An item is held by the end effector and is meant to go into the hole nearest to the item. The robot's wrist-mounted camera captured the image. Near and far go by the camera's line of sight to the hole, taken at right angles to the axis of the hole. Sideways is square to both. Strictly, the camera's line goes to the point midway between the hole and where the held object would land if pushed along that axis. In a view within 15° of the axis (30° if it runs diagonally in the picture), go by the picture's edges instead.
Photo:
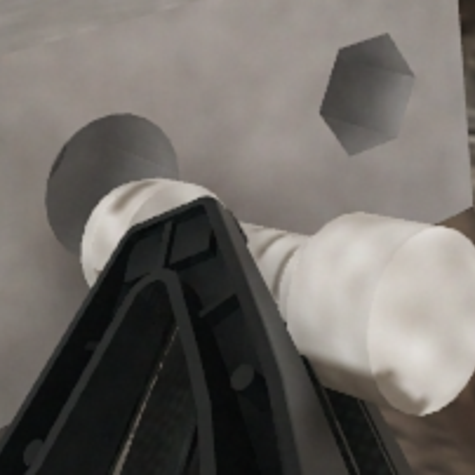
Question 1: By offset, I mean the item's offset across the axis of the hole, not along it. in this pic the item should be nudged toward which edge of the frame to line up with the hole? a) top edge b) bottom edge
a

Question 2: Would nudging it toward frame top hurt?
No

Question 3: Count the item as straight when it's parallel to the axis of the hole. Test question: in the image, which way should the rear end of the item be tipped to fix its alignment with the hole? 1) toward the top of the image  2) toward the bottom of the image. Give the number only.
2

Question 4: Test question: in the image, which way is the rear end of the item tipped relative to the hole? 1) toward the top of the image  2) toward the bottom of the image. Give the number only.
1

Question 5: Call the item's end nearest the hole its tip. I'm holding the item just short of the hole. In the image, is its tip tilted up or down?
Down

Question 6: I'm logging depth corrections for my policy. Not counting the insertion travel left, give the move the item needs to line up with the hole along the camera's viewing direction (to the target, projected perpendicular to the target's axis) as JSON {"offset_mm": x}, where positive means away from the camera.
{"offset_mm": -5.0}
